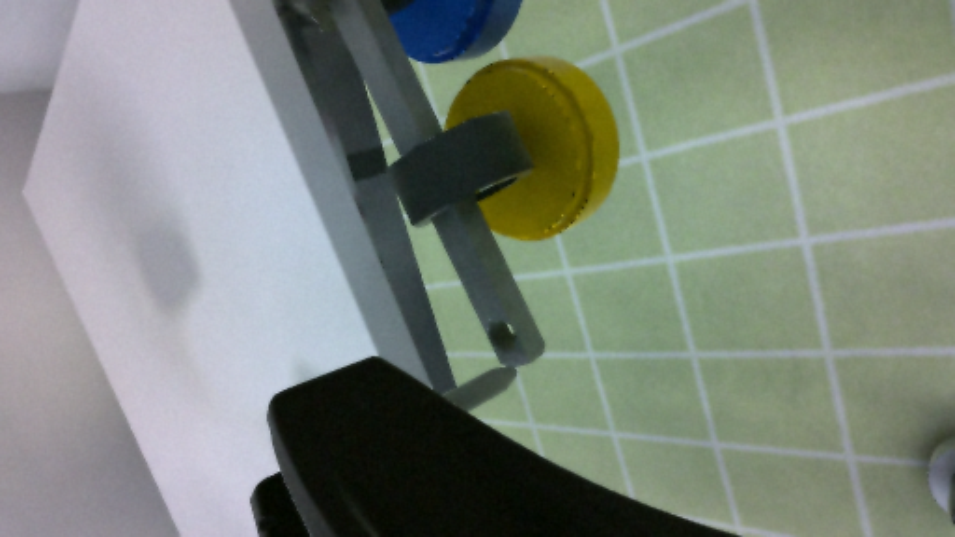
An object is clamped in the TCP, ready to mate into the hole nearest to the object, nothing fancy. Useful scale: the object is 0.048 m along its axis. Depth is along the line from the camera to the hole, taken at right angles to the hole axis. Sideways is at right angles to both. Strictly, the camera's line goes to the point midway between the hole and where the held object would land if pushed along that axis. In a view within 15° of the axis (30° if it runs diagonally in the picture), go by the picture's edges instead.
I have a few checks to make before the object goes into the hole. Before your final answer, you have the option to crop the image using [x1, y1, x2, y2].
[410, 290, 600, 480]
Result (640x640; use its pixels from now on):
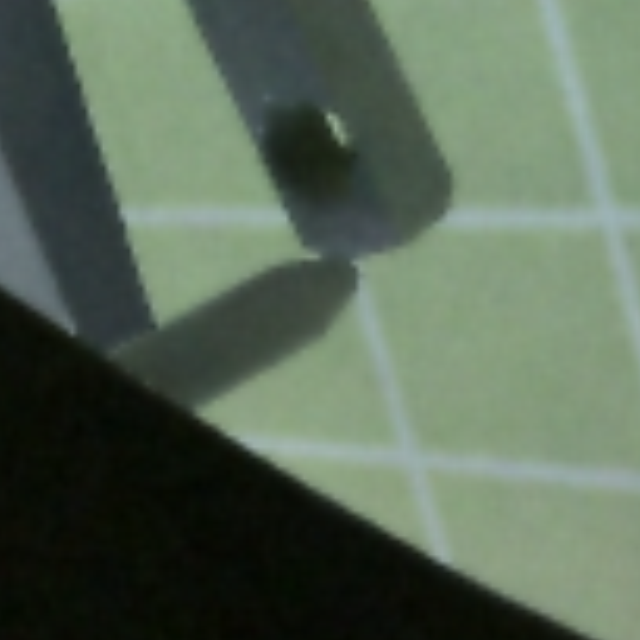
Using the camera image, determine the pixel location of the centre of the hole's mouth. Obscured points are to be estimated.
(306, 152)
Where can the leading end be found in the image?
(350, 272)
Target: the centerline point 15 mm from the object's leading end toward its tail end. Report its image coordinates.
(179, 366)
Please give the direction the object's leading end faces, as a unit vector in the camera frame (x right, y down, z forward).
[0.70, -0.25, 0.66]
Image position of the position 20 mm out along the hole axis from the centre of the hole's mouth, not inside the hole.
(98, 291)
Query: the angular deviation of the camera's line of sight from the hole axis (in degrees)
46°
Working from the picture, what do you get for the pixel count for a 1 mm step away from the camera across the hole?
10.7
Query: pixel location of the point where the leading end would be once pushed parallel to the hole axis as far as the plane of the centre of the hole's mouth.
(376, 252)
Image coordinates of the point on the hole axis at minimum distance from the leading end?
(280, 170)
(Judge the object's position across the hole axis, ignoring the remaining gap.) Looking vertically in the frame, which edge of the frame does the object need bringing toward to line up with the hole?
The top edge
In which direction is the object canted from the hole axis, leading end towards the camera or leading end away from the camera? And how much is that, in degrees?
Towards, 2°
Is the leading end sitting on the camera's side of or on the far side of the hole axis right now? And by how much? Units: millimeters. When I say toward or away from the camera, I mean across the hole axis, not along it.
0.0 mm
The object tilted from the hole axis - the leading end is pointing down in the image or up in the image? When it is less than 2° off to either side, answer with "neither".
Down
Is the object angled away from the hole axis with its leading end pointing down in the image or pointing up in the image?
Down
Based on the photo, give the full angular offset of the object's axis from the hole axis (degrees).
6°
